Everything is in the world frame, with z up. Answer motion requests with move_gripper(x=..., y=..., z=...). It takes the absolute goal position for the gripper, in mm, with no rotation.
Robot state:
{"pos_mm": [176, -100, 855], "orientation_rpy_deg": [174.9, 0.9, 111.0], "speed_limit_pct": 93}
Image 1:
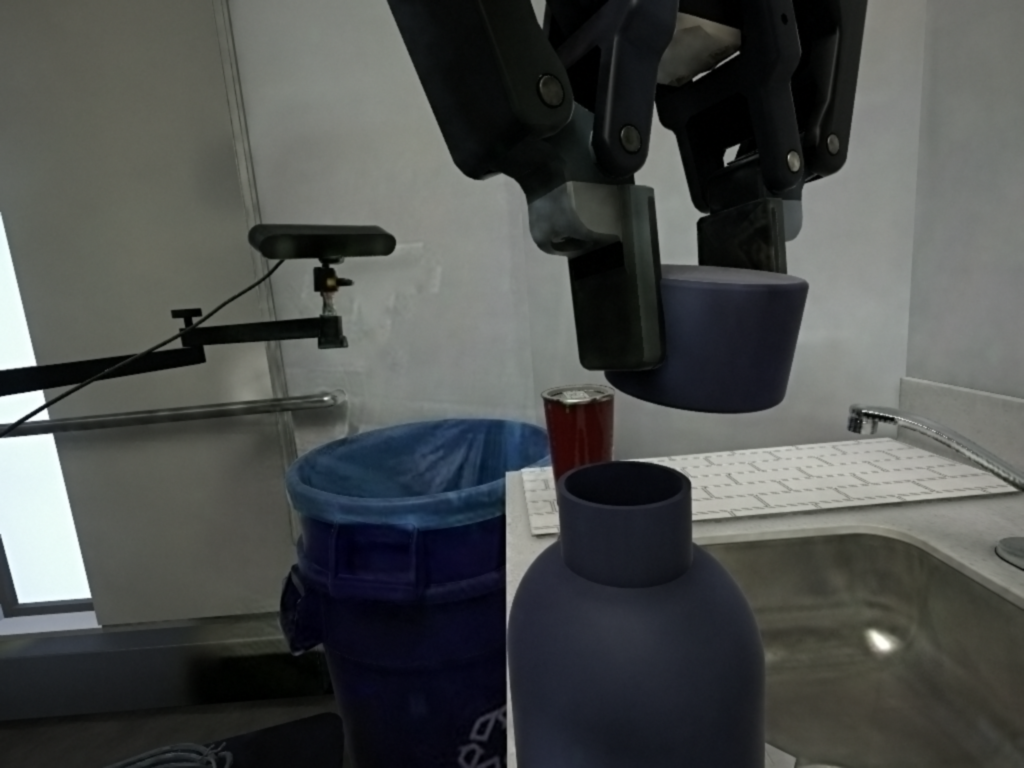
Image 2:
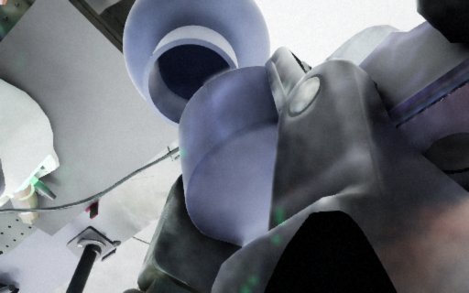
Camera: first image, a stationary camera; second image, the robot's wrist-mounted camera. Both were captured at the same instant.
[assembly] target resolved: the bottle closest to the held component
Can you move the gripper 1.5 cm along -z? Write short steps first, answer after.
Now at [176, -100, 855]
Move by [0, 0, -15]
x: 176 + 0 = 176
y: -100 + 0 = -100
z: 855 - 15 = 840
=> move_gripper(x=176, y=-100, z=840)
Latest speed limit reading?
93%
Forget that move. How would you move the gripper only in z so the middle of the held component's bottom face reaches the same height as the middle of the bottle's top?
move_gripper(x=176, y=-100, z=826)
